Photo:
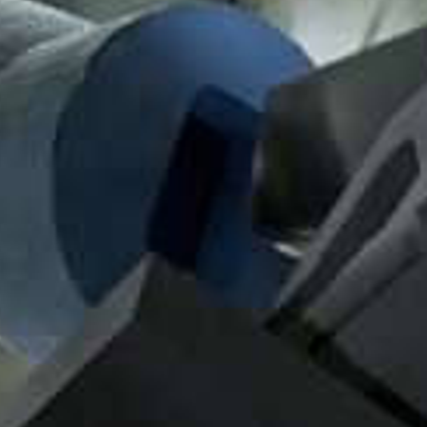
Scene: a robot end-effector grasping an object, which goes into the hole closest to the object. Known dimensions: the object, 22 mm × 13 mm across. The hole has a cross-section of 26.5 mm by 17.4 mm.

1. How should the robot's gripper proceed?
Tilt the object's rear end 7 deg down in the image and 7 deg towards the camera, pivoting on its leading end. Turn it 5 deg clockwise, as seen from its rear end. Then push it straight in.
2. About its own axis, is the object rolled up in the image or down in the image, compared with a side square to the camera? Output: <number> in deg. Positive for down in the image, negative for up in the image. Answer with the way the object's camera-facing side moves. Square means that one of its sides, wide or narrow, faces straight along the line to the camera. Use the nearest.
-35
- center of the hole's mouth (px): (217, 186)
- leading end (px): (285, 173)
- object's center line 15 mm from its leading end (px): (361, 147)
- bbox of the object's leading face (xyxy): [237, 82, 329, 267]
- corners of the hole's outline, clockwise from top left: (200, 75), (290, 129), (235, 299), (138, 248)
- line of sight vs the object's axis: 45 deg
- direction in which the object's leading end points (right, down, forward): [-0.67, 0.35, 0.65]
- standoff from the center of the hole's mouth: 15.9 mm
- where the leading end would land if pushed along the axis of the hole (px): (218, 184)
